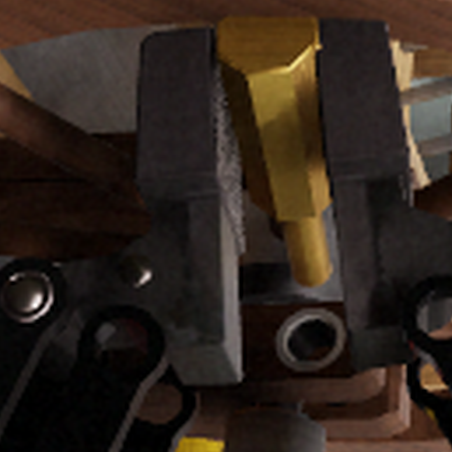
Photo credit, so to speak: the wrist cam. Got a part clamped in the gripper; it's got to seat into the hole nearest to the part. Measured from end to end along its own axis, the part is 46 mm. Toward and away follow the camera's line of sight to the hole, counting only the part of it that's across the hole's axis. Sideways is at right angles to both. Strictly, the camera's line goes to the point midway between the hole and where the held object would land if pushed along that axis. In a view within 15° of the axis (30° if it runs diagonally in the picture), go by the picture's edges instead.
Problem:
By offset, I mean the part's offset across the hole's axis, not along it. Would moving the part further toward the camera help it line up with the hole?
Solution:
Yes
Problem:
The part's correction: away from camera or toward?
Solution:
Toward the camera.
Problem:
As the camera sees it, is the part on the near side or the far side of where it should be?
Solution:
the far side
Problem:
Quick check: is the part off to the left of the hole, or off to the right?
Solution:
It's off to the right.
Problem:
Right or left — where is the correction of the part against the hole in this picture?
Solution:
Left
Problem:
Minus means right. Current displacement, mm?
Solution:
-5 mm
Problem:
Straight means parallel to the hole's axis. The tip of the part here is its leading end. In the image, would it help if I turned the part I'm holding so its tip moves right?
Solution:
Yes
